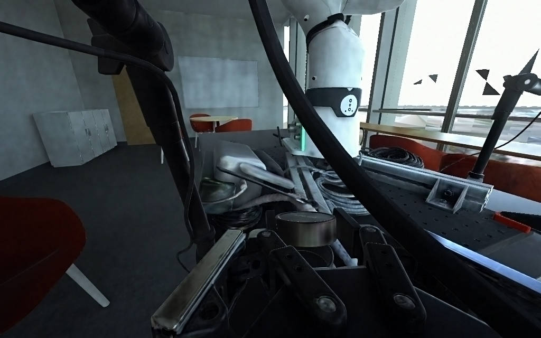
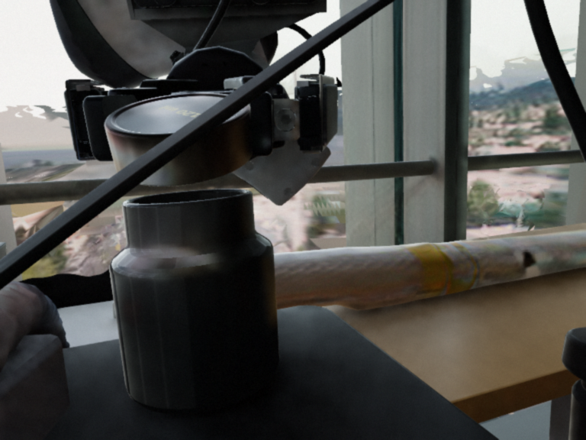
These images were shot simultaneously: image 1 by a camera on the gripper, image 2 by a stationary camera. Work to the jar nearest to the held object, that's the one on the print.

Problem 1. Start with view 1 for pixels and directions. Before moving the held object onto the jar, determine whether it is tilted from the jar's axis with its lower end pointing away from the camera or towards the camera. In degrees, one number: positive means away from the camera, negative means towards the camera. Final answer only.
-21

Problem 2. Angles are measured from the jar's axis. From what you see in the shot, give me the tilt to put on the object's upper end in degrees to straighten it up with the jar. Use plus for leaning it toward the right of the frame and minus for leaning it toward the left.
5°
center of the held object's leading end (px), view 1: (305, 237)
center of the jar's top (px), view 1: (305, 251)
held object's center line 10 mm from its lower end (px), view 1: (305, 224)
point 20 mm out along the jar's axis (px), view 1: (306, 230)
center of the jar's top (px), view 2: (190, 194)
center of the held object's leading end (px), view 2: (187, 156)
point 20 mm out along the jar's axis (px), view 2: (185, 139)
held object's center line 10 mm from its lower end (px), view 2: (183, 129)
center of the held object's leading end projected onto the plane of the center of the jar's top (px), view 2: (190, 194)
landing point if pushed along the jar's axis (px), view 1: (304, 251)
